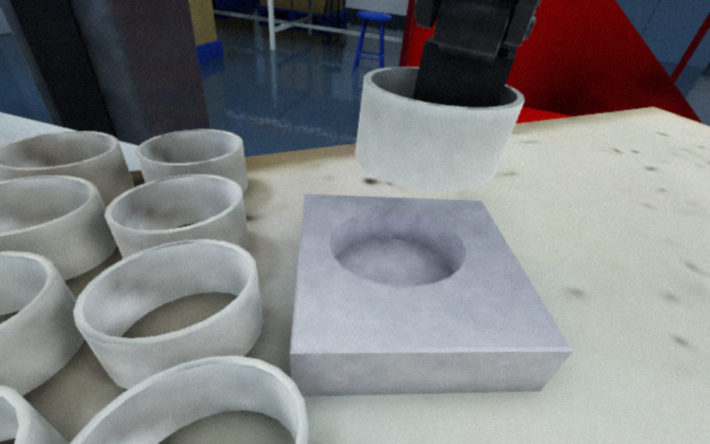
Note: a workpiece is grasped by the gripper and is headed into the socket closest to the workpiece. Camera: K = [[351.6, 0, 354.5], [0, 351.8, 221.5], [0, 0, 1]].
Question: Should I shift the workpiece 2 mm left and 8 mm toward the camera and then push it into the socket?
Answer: Yes. It's already straight, so go ahead.
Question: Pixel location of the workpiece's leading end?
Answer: [425, 160]
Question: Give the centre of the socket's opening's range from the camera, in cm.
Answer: 9.2 cm
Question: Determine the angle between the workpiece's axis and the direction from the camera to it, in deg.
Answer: 64°
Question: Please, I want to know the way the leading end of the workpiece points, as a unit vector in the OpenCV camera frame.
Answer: [-0.10, 0.79, 0.61]
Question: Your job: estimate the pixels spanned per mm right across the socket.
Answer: 3.9
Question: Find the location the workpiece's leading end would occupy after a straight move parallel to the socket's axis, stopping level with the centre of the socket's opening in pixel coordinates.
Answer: [410, 226]
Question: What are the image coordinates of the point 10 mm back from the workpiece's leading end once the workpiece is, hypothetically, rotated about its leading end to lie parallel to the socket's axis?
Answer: [434, 120]
